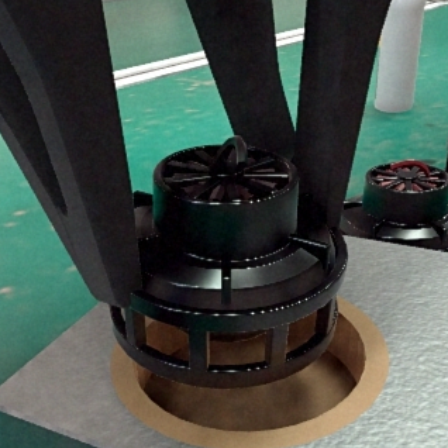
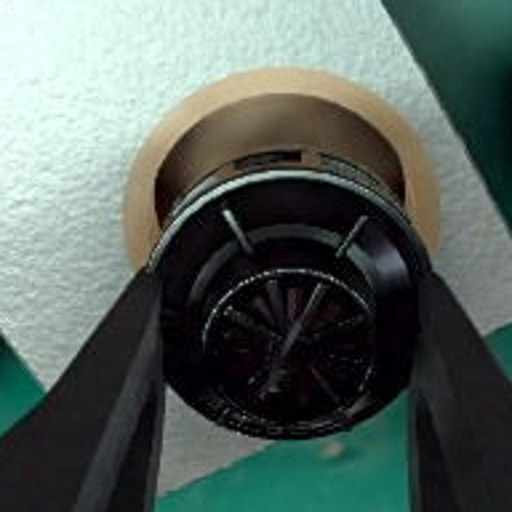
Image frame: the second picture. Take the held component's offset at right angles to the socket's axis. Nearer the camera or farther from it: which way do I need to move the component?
Nearer the camera.
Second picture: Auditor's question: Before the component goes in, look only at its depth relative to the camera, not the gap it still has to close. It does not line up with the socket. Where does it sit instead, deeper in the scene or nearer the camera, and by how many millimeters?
Deeper in the scene, 6.1 mm
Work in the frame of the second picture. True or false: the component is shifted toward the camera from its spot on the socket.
False
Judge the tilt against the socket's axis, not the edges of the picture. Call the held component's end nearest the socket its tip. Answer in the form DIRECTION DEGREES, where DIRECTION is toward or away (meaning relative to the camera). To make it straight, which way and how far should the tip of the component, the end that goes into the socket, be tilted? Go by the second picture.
toward 5
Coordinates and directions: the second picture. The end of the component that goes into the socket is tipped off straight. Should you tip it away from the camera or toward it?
toward
